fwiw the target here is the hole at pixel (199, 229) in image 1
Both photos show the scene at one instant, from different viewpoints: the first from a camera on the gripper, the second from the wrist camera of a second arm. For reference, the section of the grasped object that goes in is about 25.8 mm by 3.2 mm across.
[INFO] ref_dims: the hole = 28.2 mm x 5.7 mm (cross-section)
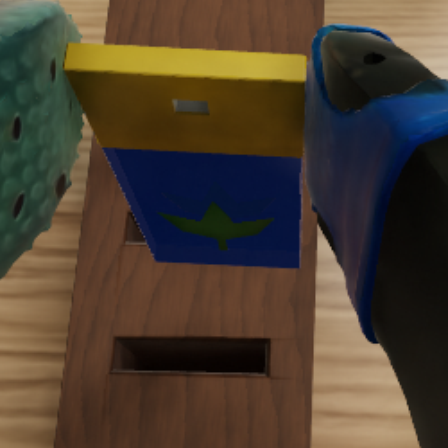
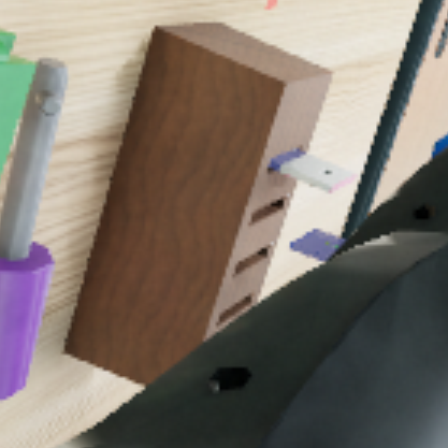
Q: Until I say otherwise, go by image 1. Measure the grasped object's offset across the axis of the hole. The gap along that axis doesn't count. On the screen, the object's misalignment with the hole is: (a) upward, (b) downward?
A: (b) downward

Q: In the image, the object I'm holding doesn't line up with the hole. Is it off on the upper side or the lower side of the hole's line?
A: lower

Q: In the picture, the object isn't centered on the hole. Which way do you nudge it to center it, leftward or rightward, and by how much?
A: Leftward, 7.0 mm

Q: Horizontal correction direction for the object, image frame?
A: left

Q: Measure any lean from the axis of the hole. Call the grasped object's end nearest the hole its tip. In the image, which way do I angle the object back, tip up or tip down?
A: Tip up
